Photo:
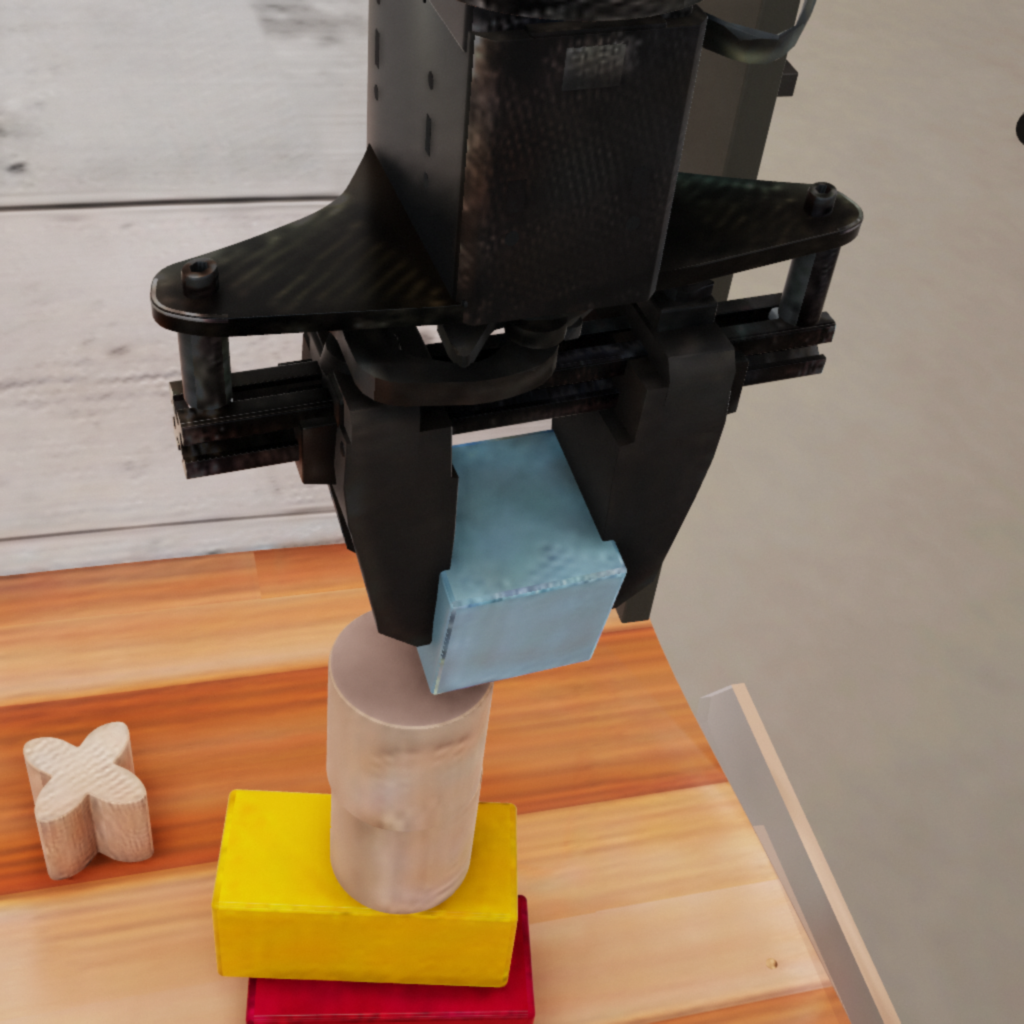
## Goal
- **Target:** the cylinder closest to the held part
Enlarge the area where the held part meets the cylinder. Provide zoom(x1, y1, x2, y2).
zoom(270, 350, 810, 890)
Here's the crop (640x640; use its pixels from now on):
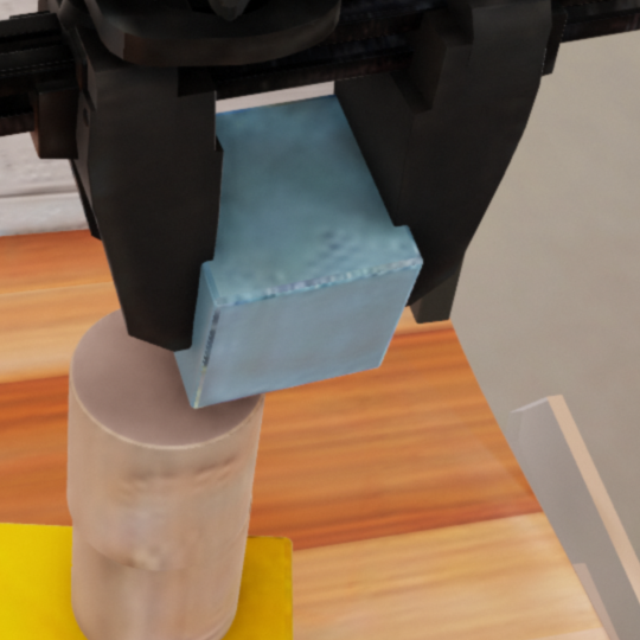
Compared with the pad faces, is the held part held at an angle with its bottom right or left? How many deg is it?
0°
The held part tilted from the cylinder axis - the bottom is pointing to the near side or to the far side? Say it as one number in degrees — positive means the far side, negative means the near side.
11
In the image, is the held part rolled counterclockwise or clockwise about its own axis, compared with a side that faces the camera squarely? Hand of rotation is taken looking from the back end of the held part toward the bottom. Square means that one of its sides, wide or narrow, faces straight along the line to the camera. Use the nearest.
Counterclockwise
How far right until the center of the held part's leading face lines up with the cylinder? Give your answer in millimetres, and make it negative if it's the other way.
-11.9
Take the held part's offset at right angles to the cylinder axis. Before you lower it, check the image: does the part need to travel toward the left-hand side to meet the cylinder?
Yes
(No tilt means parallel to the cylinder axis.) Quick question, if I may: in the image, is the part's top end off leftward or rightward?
It is off 3° rightward.
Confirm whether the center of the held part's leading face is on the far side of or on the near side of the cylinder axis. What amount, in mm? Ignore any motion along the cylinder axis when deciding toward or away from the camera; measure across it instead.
Far side, 7.6 mm
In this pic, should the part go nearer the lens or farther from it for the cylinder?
Nearer
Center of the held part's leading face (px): [257, 303]
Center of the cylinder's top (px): [168, 369]
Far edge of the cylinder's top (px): [178, 297]
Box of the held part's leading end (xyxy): [135, 205, 382, 411]
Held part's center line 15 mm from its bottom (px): [271, 246]
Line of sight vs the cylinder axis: 41°
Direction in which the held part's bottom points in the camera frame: [-0.15, 0.59, 0.80]
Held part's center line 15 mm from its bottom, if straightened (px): [266, 230]
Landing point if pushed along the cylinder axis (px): [252, 339]
